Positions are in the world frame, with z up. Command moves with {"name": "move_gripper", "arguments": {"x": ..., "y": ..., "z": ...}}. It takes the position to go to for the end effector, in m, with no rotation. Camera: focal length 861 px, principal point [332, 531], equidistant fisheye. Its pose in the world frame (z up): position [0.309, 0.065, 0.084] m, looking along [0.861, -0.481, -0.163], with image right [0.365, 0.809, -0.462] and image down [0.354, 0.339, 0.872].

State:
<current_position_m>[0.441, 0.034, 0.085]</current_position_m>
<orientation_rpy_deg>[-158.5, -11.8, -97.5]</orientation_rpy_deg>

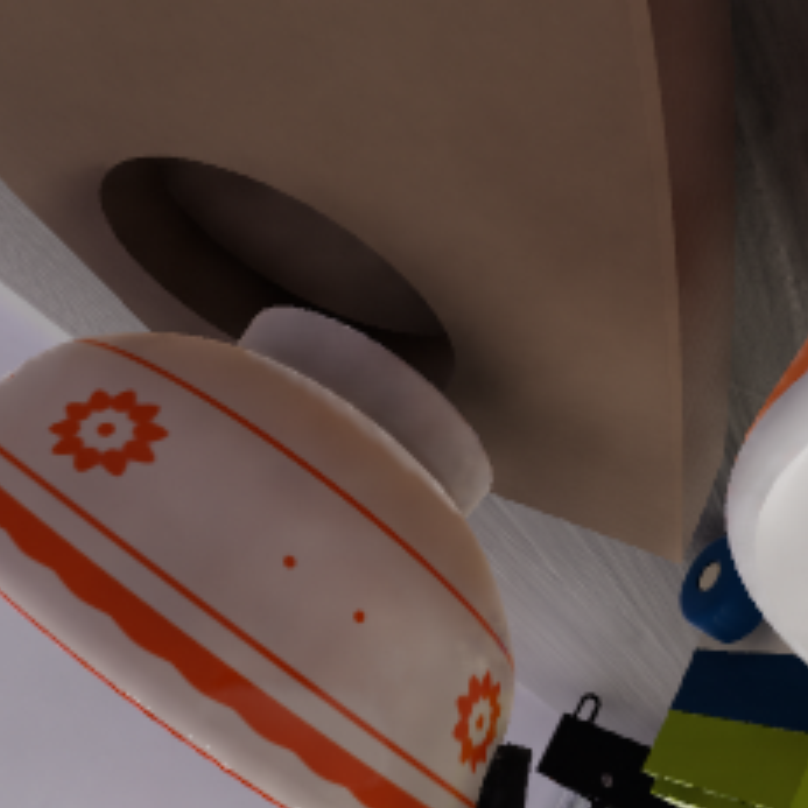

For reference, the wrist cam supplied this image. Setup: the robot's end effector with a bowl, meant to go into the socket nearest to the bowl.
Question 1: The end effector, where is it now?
[0.441, 0.034, 0.085]
